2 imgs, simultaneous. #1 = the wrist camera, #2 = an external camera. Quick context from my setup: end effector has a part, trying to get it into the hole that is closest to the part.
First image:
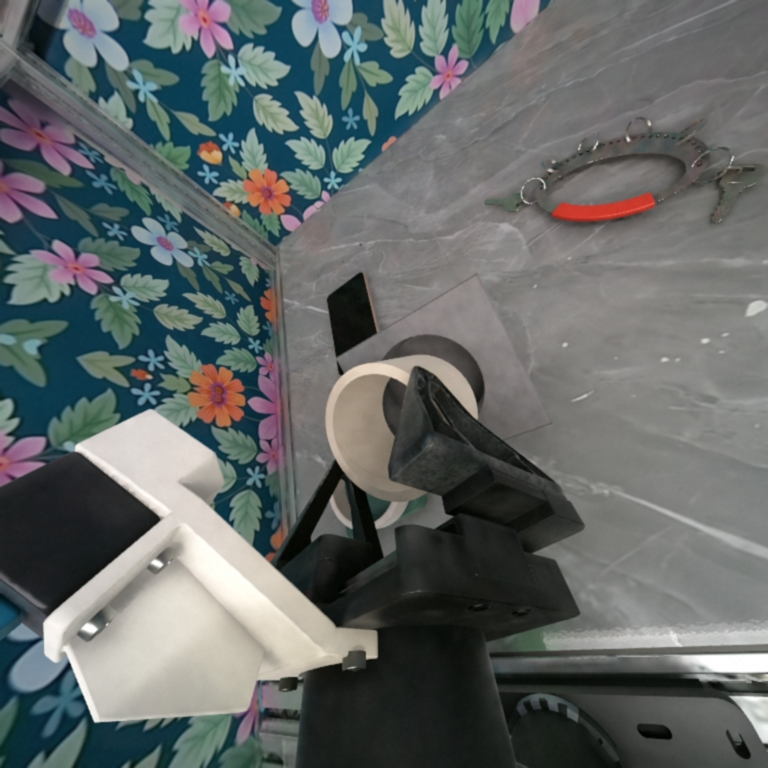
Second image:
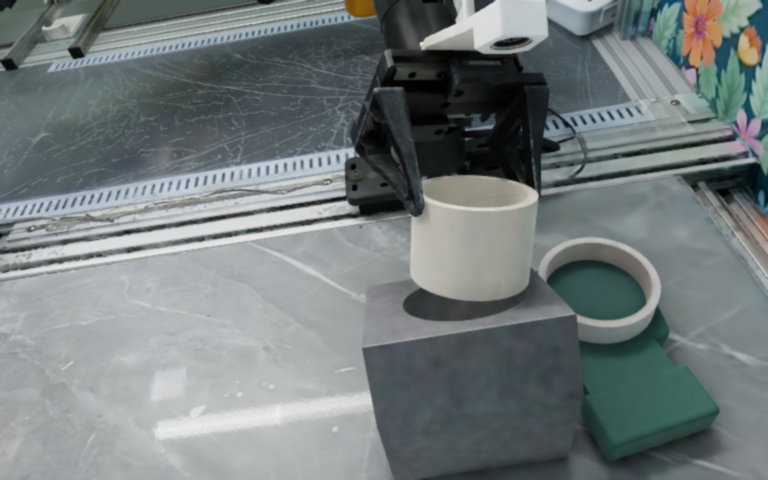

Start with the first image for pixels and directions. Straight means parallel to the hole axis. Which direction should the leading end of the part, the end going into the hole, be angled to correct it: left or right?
left
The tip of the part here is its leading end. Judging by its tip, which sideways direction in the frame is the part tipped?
Right
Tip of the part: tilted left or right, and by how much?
Right by 13°
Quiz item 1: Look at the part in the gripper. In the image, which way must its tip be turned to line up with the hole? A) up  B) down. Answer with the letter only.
A
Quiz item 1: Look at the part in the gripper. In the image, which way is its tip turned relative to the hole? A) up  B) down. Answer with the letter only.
B
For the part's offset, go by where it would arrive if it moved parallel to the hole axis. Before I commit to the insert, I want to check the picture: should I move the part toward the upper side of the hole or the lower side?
Move it toward the upper side in the picture.
